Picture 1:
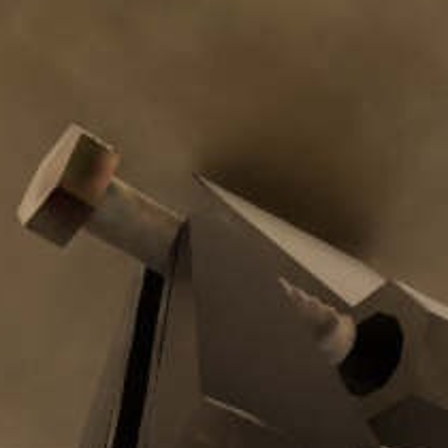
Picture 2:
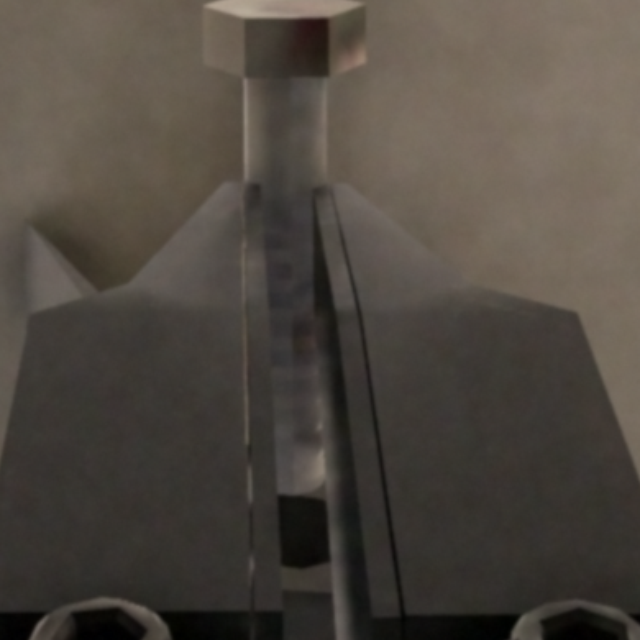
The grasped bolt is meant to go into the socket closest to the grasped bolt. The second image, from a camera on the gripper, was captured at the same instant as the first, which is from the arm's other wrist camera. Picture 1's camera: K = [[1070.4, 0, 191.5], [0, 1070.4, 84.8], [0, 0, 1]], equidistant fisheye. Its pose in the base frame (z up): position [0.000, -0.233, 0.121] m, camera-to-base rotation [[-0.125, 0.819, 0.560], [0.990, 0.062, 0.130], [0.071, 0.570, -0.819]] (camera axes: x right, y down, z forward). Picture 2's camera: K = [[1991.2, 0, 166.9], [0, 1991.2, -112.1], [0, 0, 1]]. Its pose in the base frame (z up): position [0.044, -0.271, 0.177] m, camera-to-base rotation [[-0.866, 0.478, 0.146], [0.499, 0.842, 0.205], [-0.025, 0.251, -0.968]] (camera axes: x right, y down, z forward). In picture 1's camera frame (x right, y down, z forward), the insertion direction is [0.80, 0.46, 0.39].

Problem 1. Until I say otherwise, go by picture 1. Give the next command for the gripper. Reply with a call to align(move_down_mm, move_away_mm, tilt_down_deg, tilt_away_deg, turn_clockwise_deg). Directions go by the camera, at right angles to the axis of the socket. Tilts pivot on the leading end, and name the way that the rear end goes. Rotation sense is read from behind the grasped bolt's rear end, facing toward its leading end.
align(-0.4, 0.0, 4, -7, 0)
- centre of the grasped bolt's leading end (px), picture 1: x=340, y=344
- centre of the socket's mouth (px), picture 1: x=370, y=354
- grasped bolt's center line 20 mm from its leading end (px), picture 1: x=173, y=248
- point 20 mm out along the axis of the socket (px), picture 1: x=212, y=280
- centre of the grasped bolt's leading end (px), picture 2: x=287, y=480
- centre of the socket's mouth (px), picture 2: x=291, y=530
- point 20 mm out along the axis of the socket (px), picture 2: x=295, y=266
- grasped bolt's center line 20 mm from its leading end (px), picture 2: x=285, y=199
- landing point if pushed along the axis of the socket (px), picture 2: x=287, y=531
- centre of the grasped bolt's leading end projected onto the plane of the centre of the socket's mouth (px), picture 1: x=368, y=357
